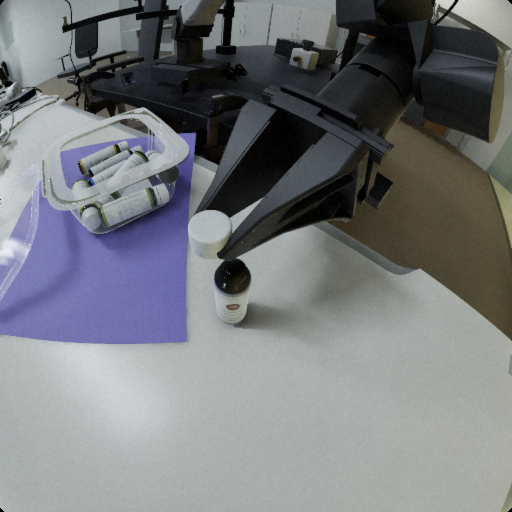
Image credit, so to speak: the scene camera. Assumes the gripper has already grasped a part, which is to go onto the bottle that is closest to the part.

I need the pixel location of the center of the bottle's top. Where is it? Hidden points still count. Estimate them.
(233, 269)
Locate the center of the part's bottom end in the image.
(210, 242)
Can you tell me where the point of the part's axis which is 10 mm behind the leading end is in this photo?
(210, 229)
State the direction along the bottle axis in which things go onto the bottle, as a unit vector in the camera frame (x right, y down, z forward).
[-0.10, 0.56, 0.82]
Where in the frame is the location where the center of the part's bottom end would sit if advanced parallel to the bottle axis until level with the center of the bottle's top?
(212, 267)
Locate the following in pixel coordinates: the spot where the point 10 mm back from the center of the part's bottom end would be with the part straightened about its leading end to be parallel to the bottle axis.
(209, 229)
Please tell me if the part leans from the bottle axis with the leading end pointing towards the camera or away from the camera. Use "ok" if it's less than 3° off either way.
ok
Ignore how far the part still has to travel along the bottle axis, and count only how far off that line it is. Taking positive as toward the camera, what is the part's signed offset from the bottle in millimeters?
-2 mm
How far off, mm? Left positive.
12 mm
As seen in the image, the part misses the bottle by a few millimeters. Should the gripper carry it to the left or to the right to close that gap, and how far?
To the right, 12 mm
